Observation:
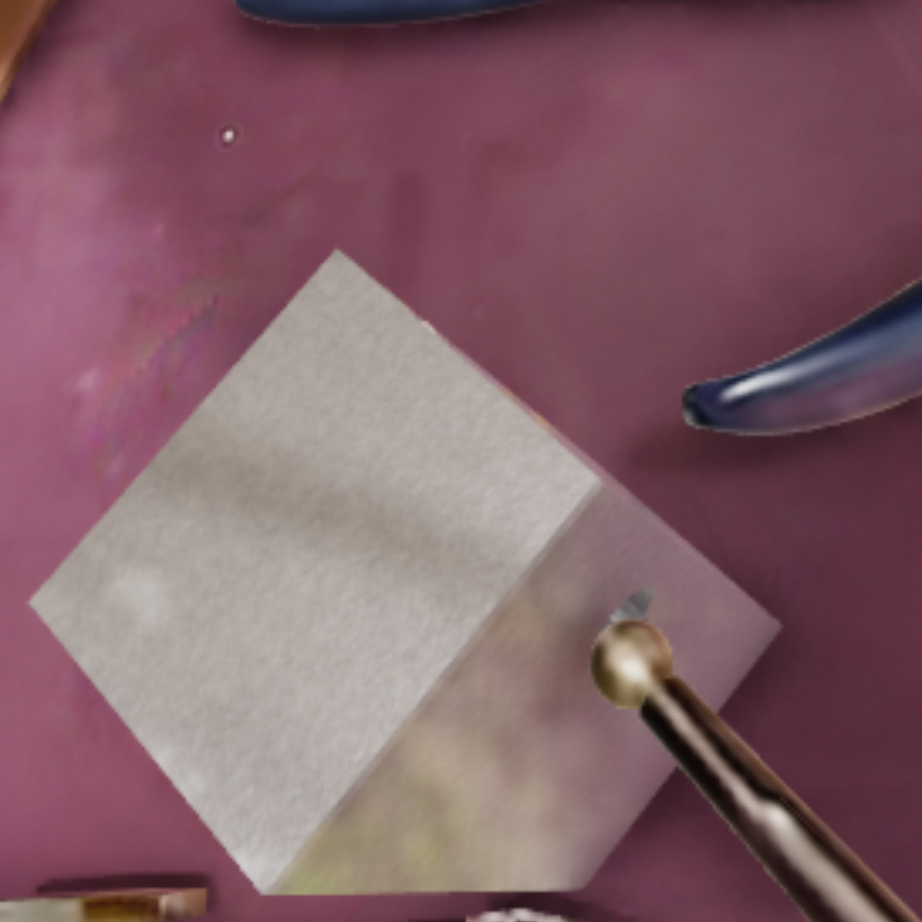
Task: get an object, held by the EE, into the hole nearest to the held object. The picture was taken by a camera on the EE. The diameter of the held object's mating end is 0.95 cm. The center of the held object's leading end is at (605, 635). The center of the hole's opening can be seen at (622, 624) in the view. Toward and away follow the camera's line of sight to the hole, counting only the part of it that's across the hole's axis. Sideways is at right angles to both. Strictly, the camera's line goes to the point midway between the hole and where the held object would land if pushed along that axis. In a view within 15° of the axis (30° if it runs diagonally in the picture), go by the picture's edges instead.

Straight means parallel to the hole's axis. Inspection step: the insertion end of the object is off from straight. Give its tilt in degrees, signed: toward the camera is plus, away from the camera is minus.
-12.1°
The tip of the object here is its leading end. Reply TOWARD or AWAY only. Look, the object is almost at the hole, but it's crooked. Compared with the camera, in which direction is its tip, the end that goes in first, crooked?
AWAY
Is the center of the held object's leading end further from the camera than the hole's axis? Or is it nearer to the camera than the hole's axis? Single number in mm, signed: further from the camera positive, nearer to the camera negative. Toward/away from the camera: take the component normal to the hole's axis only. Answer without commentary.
-10.1
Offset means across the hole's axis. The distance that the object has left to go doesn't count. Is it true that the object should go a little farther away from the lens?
Yes
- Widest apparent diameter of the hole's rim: 96 px
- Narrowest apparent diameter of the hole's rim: 27 px
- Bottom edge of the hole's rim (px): (591, 661)
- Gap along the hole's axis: 2.3 mm
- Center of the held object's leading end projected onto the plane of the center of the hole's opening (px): (591, 622)
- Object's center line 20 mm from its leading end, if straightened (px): (738, 761)
